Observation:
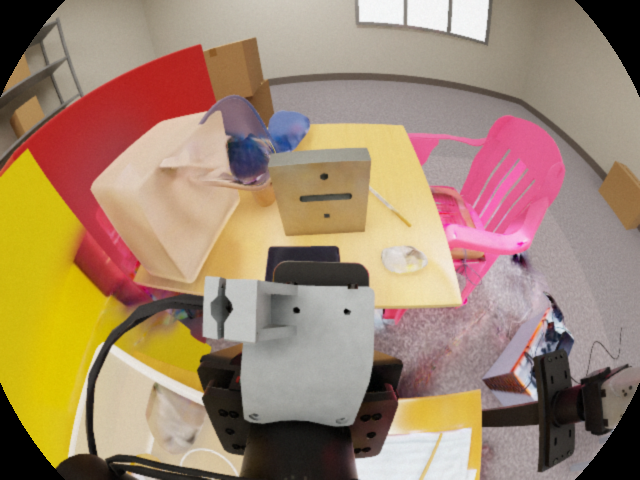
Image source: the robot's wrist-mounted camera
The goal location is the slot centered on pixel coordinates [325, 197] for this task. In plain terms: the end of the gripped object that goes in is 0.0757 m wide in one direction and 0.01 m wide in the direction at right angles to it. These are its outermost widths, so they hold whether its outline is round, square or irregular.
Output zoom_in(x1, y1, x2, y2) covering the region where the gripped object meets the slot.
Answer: zoom_in(210, 110, 400, 300)
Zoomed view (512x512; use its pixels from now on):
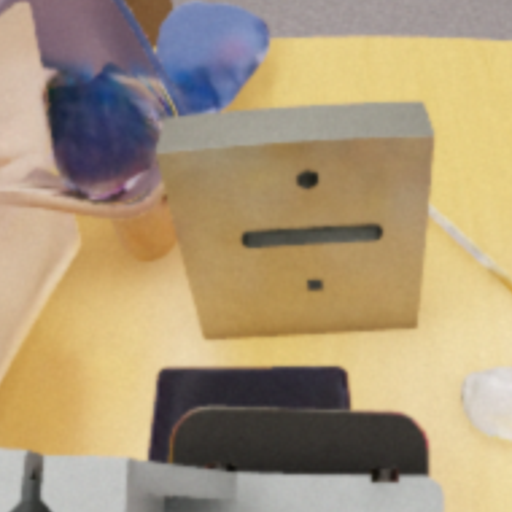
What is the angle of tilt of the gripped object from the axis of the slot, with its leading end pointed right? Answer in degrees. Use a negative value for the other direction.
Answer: -1
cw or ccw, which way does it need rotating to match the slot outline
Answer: ccw
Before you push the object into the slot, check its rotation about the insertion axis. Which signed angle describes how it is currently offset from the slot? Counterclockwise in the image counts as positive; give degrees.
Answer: -5°
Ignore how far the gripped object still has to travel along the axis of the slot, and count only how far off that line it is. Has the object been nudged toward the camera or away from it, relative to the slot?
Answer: Toward it
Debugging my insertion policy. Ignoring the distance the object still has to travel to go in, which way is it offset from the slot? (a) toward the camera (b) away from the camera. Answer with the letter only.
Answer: a
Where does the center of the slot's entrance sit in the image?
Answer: (311, 236)
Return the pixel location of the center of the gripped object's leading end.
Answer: (252, 370)
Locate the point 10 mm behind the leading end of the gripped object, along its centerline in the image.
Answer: (252, 390)
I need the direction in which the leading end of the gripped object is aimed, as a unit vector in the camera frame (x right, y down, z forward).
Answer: [-0.03, -0.77, 0.63]
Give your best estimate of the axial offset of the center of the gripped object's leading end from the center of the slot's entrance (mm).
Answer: 116
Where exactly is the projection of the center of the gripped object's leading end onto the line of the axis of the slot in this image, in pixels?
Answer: (318, 411)
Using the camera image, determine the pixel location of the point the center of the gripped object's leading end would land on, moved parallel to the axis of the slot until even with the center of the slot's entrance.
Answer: (260, 193)
